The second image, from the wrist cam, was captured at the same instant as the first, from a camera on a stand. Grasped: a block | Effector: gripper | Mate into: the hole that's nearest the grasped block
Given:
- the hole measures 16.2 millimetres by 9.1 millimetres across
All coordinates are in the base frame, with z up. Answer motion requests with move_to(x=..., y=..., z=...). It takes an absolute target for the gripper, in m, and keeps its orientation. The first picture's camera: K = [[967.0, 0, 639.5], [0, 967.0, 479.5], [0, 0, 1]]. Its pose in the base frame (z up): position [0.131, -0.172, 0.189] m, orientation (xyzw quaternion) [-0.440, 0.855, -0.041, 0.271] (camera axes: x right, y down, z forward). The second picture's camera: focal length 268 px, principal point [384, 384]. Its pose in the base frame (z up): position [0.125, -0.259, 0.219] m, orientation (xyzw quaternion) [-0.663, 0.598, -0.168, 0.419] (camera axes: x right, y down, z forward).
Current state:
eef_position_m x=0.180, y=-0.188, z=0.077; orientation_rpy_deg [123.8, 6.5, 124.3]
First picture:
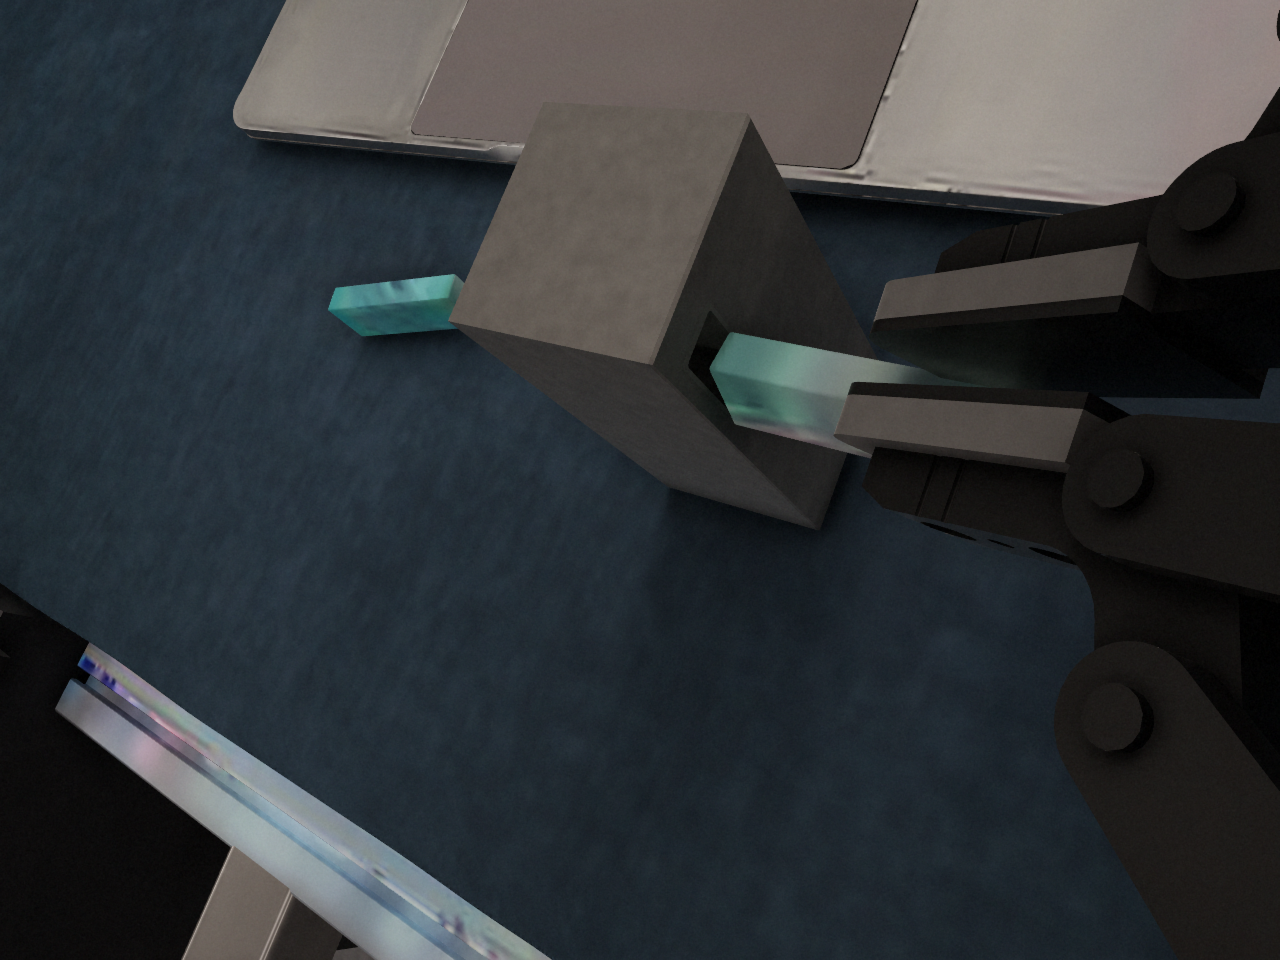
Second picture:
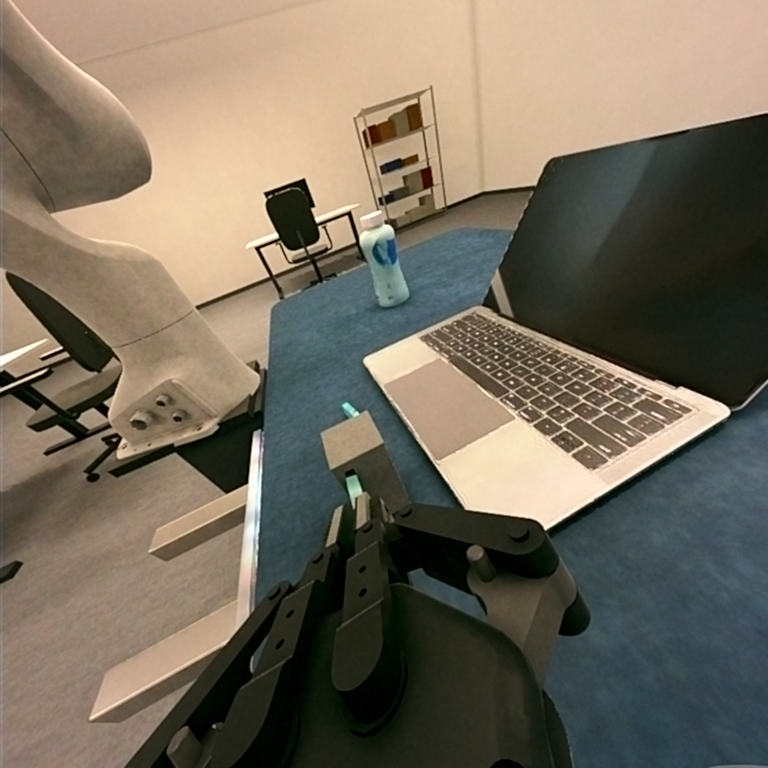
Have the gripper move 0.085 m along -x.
move_to(x=0.095, y=-0.188, z=0.077)
